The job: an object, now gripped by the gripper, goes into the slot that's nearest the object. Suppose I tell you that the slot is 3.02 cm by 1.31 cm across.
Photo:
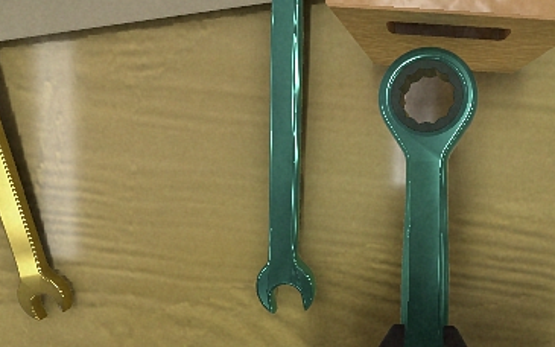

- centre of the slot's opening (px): (447, 31)
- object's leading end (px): (429, 49)
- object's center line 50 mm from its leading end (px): (425, 244)
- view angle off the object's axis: 71°
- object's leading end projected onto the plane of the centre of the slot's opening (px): (430, 33)
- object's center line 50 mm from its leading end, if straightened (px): (414, 238)
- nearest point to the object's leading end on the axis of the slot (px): (446, 48)
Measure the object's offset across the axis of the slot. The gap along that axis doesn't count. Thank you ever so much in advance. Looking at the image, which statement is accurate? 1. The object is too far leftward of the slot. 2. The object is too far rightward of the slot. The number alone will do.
1
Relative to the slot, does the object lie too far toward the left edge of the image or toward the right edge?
It lies too far toward the left edge.
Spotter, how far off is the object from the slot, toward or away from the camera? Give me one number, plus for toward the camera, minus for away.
-3.4 mm
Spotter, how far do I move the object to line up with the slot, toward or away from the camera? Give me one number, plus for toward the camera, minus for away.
+3.4 mm
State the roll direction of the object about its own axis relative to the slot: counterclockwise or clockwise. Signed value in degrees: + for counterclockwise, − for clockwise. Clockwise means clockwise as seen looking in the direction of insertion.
7
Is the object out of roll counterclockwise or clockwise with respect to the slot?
counterclockwise
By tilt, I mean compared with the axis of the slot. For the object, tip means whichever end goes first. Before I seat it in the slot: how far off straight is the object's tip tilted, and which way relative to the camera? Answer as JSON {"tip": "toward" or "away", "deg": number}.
{"tip": "away", "deg": 8}
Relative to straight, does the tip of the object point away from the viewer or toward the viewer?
away
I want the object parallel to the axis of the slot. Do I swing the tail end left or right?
left
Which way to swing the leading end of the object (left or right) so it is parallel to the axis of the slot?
right
